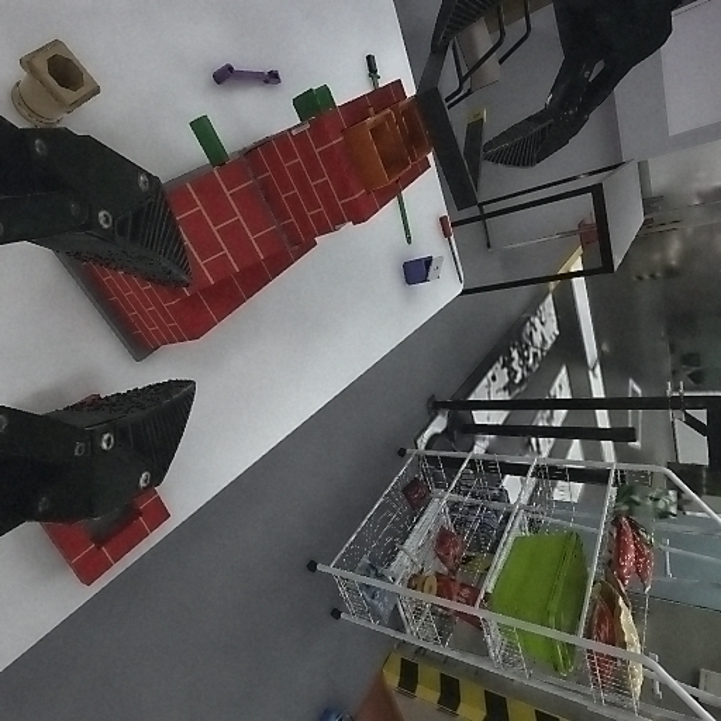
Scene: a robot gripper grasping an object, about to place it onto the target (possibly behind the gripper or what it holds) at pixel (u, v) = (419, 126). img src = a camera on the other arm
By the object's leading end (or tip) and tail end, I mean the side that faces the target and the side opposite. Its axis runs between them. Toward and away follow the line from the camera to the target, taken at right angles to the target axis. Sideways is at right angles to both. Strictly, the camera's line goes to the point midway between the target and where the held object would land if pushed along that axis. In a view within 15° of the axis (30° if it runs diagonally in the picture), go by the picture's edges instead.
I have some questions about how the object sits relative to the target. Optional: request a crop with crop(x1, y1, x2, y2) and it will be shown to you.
crop(300, 0, 610, 310)
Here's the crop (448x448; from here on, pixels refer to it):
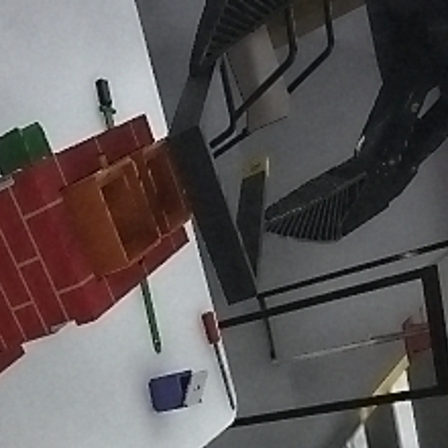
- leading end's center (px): (214, 158)
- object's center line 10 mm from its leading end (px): (233, 150)
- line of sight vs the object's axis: 79 deg
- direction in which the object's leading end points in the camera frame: [-0.87, 0.17, 0.47]
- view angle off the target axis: 65 deg
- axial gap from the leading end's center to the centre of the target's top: 26 mm
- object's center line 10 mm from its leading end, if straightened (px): (232, 150)
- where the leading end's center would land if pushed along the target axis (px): (169, 178)

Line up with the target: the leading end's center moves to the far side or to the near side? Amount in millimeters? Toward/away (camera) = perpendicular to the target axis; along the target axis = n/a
Unclear from this view: somewhere between 6 mm to the near side and 4 mm to the far side. A closer look or another angle would help.

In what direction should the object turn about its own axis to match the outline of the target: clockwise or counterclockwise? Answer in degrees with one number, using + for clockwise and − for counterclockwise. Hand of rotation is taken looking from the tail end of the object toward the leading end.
13

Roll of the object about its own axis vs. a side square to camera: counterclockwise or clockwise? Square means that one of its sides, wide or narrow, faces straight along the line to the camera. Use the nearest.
counterclockwise

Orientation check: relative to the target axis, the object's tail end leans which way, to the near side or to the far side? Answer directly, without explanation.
far side

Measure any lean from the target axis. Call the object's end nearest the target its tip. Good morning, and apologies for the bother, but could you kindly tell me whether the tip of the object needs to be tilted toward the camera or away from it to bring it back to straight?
Away
